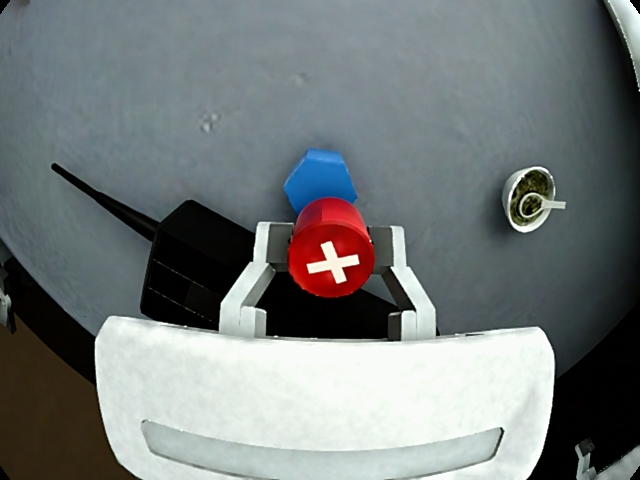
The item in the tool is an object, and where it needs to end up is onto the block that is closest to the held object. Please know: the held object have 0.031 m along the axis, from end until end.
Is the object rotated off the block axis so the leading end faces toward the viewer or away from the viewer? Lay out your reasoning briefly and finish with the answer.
Leading end at (329, 230)
30 mm back along its center line: (331, 262)
If it were straight, that would be at (333, 267)
The difference has a component of 5.3 px toward the viewer
At about 2.38 px/mm, that's 5.3 / 2.38 = 2.2 mm
Its rear end leans asin(2.2 / 30) = 4° that way, so its leading end points away from the viewer
Answer: Away

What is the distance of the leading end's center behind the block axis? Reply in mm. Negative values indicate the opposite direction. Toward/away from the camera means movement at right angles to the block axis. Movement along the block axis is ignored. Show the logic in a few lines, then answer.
Leading end at (329, 230), block at (320, 193)
Gap along the axis ≈ 2.9 mm
Pushed straight on, it lands at (329, 227)
Its miss has a component of 34.9 px away from the viewer
Scale that way ≈ 2.08 px/mm
Offset = 34.9 / 2.08 = 16.8 mm
Answer: 16.8
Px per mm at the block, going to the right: 2.3
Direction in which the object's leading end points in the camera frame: [0.02, -0.40, 0.91]
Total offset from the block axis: 17.0 mm
